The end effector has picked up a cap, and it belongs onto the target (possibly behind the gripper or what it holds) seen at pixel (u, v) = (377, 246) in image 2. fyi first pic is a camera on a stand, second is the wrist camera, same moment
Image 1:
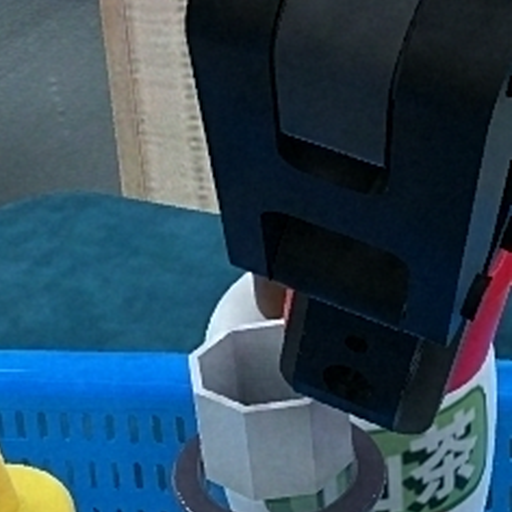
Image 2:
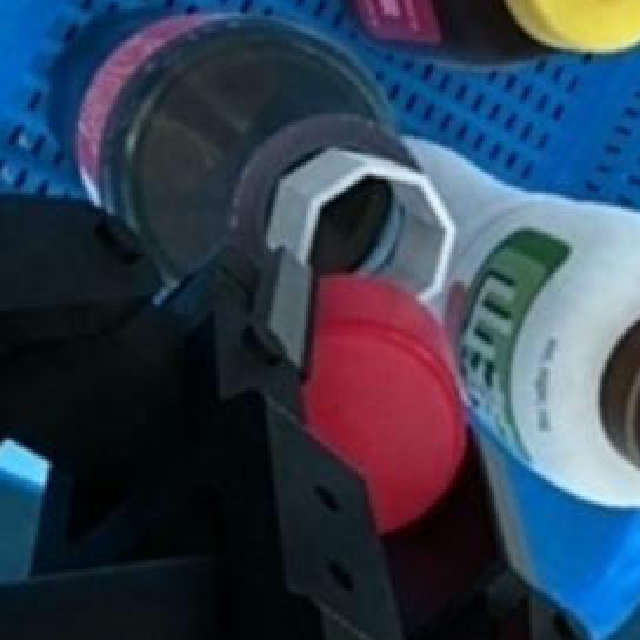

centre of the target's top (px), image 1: (265, 363)
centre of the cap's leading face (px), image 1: (385, 324)
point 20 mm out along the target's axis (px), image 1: (253, 255)
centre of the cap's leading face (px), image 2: (347, 375)
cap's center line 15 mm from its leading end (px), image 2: (349, 419)
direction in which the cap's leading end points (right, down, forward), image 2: [-0.05, -0.23, 0.97]
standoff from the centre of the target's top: 6 mm
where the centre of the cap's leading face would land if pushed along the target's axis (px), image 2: (335, 363)
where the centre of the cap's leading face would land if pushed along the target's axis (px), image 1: (387, 355)
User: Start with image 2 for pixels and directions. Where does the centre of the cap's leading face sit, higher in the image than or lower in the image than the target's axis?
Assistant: lower
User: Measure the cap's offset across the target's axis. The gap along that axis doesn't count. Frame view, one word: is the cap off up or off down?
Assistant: down
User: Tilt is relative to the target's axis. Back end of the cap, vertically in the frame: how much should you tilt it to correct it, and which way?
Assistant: 4.0°, up
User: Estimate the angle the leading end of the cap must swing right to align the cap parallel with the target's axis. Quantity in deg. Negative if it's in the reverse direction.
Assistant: -17.1
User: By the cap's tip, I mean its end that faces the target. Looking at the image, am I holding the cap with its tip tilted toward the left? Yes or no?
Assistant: No
